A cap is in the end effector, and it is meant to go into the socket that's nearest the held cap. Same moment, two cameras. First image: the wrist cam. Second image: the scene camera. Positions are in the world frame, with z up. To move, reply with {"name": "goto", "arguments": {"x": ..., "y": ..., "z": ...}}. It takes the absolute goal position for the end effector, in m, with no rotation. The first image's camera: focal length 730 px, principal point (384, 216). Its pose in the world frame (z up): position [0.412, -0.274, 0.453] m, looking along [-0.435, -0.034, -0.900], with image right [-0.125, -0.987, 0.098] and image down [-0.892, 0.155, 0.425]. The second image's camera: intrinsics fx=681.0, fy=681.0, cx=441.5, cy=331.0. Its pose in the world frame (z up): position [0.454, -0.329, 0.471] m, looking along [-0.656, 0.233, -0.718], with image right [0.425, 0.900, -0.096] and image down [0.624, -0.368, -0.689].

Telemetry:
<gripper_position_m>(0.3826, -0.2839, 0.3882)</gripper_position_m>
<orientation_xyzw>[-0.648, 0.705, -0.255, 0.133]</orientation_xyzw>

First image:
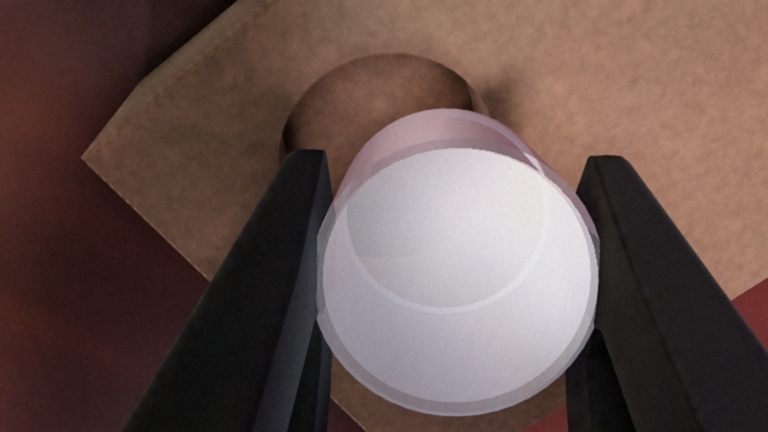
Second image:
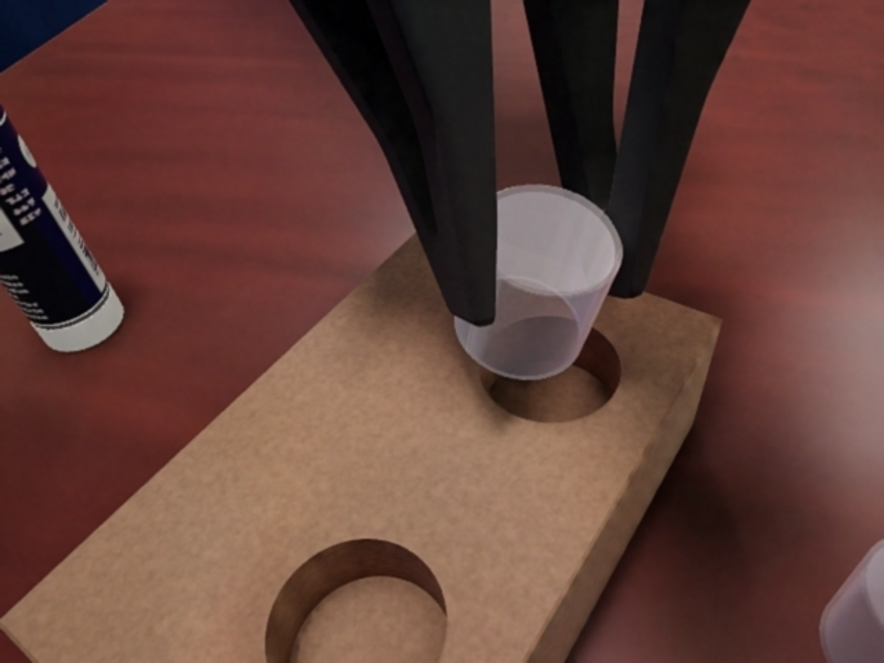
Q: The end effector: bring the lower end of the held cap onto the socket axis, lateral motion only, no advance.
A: {"name": "goto", "arguments": {"x": 0.3856, "y": -0.2789, "z": 0.3882}}

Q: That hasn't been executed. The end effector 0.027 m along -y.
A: {"name": "goto", "arguments": {"x": 0.3826, "y": -0.3109, "z": 0.3882}}
